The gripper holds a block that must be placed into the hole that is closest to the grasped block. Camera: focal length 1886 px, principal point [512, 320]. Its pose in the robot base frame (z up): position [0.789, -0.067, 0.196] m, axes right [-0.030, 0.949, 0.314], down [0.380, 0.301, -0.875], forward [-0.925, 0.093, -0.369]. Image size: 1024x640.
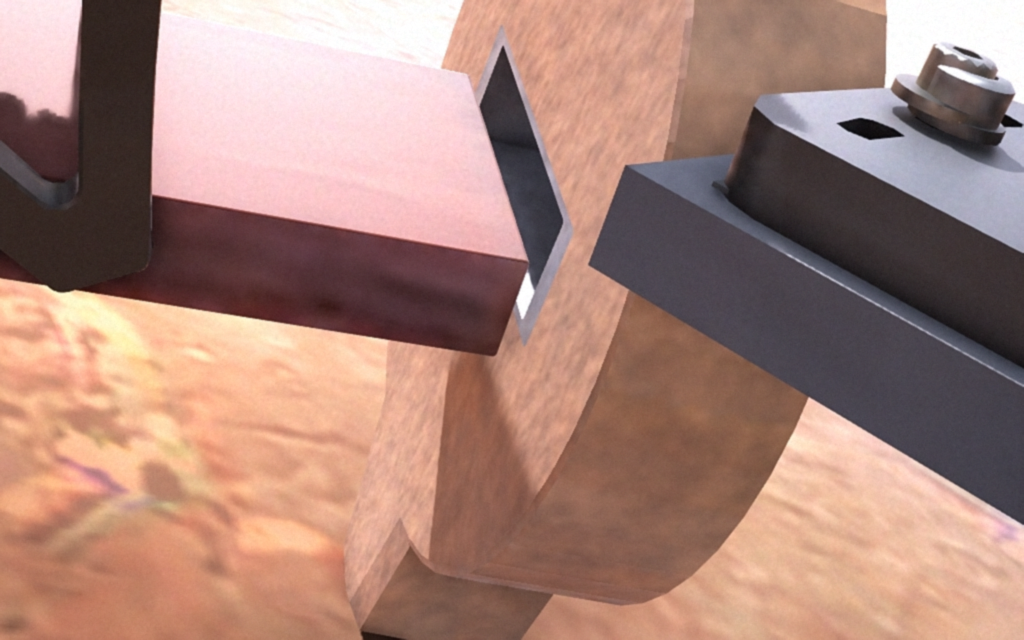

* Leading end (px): [482, 207]
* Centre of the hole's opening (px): [512, 173]
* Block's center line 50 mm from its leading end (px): [182, 152]
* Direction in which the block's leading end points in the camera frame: [0.94, 0.15, 0.30]
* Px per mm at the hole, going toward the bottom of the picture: 6.0
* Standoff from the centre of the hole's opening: 4.8 mm
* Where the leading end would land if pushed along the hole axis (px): [509, 213]
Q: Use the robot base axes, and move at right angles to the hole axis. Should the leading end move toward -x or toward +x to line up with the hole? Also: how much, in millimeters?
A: -x, 5.7 mm
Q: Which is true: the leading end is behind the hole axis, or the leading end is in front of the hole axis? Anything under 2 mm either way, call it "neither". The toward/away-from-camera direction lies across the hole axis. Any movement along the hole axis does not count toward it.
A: In front
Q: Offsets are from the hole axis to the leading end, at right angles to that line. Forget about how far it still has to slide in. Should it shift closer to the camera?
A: No
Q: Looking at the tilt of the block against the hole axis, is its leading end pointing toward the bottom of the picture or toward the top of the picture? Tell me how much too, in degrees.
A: Up, 2.9 degrees
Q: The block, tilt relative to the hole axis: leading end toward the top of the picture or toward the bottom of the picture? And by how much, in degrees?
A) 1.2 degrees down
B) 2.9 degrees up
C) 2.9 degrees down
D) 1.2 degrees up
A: B
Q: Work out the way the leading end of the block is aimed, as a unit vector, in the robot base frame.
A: [-0.25, 0.97, 0.05]
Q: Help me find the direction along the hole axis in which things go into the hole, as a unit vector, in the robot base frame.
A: [-0.24, 0.97, 0.00]
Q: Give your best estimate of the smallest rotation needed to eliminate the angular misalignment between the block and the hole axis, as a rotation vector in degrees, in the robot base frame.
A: [-3, -1, -1]
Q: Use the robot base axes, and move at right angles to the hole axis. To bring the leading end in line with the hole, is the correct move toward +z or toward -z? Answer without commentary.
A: +z
